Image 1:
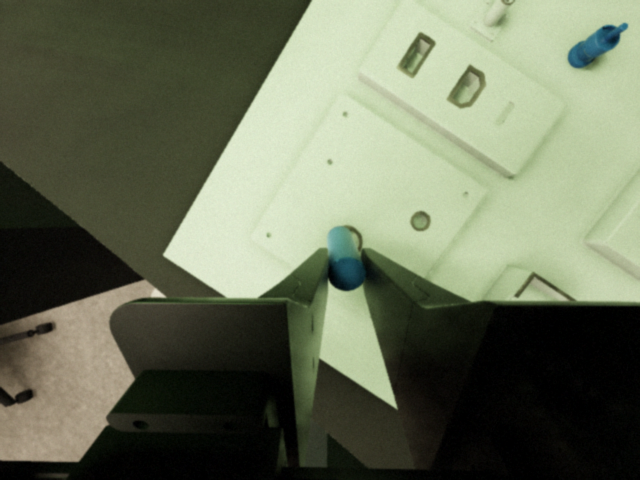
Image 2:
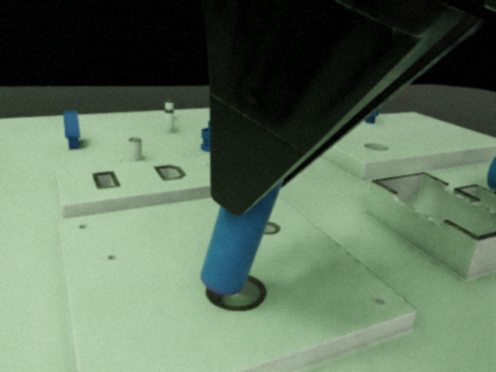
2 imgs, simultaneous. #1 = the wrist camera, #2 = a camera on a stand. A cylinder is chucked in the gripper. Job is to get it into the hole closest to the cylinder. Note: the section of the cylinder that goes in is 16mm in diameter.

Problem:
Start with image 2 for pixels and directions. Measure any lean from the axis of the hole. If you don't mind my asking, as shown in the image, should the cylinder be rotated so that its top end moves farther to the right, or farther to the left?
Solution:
Its top end should move 12.3° farther to the left.
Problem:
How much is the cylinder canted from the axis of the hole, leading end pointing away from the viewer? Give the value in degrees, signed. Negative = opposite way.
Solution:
6.0
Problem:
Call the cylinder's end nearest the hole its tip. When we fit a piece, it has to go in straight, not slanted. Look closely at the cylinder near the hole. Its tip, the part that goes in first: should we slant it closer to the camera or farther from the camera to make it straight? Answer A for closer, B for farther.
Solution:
A
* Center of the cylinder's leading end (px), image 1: [339, 238]
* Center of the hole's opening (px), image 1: [345, 242]
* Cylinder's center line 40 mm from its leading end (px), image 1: [345, 265]
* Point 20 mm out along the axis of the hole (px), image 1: [348, 246]
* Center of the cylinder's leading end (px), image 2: [222, 279]
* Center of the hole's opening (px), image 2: [236, 290]
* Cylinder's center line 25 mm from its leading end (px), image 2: [241, 222]
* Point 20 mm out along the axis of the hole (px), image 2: [239, 242]
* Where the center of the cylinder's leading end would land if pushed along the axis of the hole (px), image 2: [221, 293]
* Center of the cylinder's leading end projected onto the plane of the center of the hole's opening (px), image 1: [339, 237]
